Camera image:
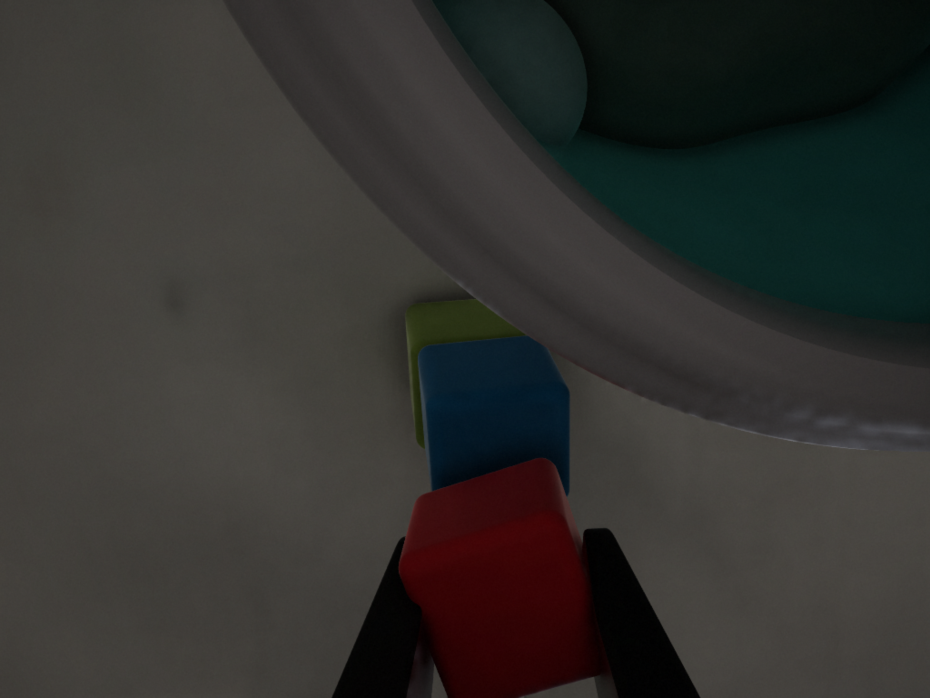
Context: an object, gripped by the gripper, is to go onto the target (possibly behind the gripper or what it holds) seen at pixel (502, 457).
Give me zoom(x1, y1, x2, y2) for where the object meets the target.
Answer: zoom(330, 258, 770, 698)
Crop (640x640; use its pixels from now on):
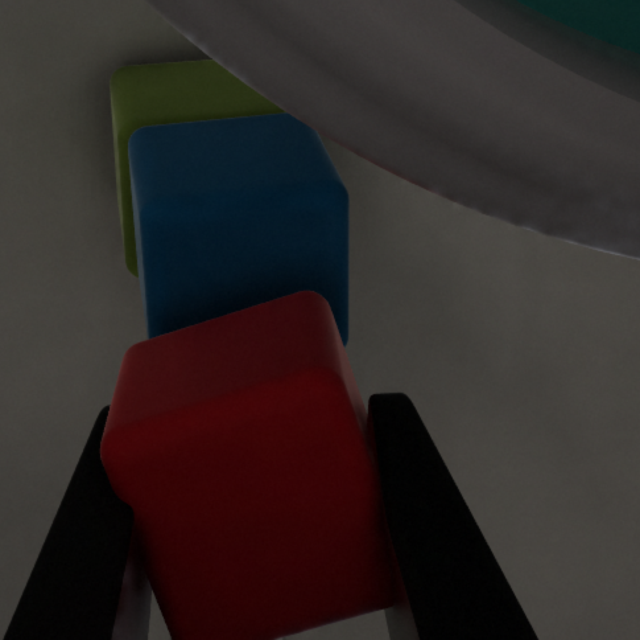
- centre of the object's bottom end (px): [254, 410]
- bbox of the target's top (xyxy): [144, 193, 350, 380]
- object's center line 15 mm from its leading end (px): [255, 473]
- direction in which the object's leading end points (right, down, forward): [0.04, -0.21, 0.98]
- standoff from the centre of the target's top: 14.0 mm
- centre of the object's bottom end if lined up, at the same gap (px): [270, 353]
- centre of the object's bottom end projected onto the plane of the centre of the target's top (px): [237, 343]
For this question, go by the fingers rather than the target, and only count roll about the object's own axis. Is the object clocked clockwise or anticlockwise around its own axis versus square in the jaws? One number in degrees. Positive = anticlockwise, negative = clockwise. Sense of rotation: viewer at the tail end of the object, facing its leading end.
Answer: 15
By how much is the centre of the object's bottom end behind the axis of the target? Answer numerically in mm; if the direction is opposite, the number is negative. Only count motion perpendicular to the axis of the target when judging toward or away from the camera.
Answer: 7.3
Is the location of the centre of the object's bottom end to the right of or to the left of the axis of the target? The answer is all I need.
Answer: left
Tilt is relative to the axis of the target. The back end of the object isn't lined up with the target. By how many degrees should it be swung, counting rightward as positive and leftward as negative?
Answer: +6°
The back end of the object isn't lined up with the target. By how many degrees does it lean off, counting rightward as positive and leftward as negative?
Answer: -6°
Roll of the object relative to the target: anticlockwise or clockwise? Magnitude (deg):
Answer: 16° anticlockwise
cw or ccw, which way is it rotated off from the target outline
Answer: ccw
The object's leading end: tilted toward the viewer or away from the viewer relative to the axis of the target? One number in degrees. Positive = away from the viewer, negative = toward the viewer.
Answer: 14
